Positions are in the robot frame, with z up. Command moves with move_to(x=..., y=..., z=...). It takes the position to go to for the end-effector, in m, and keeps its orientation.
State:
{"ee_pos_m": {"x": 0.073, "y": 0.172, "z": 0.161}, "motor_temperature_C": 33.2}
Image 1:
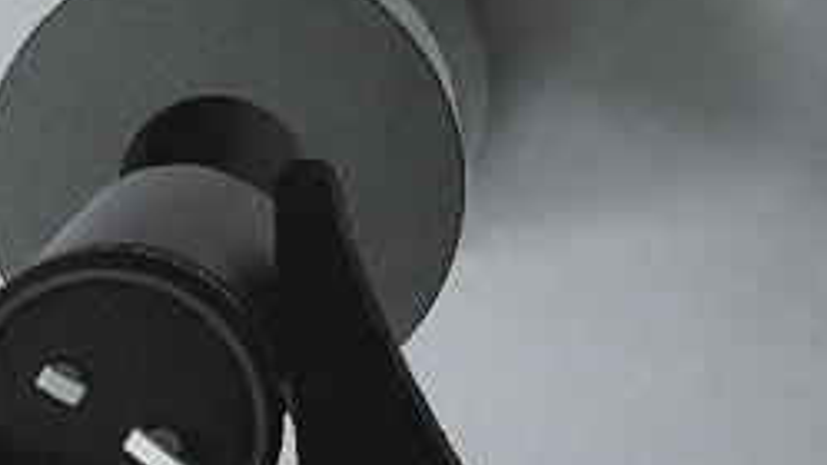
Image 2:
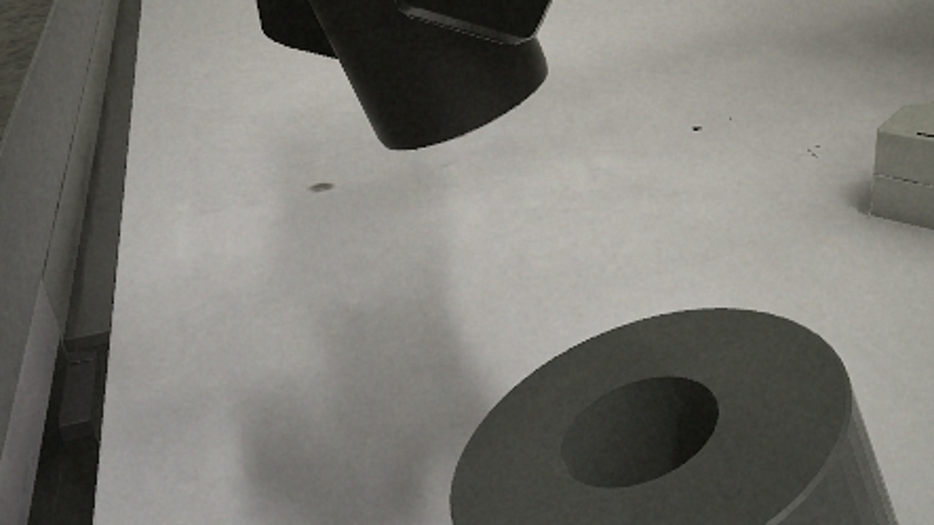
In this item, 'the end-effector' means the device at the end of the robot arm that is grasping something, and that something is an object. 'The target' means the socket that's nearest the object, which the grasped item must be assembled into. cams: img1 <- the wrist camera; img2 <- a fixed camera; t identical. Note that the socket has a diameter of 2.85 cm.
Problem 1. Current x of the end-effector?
0.073
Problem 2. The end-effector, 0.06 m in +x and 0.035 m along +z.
move_to(x=0.133, y=0.172, z=0.196)
